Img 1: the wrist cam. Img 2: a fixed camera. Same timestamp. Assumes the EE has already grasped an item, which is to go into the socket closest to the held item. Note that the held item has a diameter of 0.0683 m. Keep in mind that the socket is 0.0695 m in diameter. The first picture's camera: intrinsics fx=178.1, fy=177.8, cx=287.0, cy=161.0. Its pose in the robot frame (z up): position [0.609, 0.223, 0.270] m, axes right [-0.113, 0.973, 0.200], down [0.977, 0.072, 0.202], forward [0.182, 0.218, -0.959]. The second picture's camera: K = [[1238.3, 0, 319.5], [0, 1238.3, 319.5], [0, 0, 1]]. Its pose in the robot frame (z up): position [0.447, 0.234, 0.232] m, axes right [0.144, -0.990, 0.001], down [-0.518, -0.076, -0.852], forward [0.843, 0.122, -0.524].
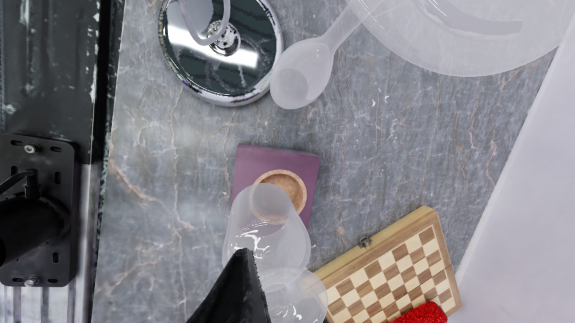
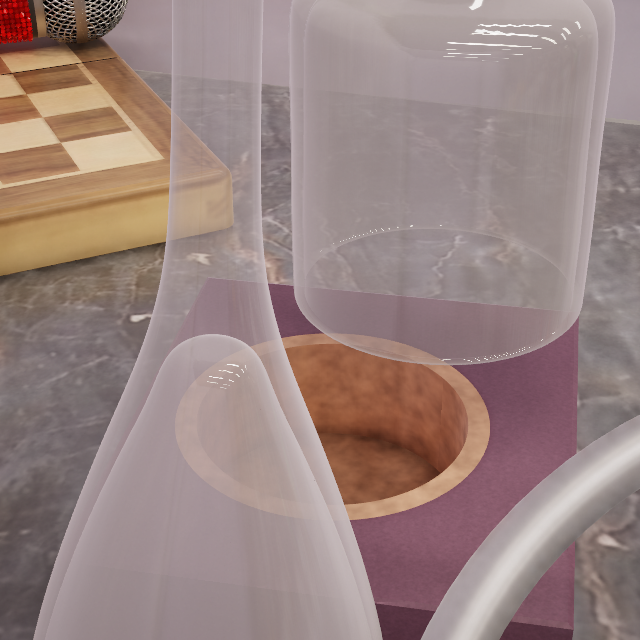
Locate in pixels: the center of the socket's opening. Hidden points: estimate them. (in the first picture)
(278, 197)

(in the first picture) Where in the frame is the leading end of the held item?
(262, 211)

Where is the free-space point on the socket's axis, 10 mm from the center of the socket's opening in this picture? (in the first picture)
(279, 200)

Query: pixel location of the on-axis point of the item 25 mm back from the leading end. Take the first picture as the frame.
(264, 223)

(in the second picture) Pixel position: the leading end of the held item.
(437, 289)

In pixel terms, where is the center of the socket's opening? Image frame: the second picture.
(332, 416)

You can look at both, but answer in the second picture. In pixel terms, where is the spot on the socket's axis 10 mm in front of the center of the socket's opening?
(332, 384)

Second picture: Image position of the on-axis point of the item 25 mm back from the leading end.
(441, 193)

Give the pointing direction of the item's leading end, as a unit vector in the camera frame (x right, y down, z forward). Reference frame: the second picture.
[0.00, 0.86, 0.51]

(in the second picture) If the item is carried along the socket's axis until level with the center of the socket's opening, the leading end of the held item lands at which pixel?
(429, 426)

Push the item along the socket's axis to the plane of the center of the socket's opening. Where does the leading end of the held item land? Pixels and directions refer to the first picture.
(260, 197)

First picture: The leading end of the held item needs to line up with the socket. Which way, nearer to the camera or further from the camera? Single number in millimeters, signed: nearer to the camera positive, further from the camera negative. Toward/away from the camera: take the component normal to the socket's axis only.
-8.5

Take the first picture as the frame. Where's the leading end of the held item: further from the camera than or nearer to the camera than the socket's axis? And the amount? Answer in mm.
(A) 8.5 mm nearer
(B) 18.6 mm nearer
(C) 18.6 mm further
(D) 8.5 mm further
A

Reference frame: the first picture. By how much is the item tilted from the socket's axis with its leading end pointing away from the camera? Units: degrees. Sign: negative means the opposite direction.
-1

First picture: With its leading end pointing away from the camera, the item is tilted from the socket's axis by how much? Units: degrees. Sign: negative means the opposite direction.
-1

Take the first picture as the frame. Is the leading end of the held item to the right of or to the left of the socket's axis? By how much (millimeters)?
Left, 23.3 mm

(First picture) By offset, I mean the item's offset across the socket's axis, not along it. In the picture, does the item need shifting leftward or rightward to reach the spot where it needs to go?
It needs shifting rightward.

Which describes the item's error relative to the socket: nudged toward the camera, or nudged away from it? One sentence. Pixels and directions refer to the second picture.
It's nudged toward the camera.

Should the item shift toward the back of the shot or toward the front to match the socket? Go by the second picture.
Toward the back
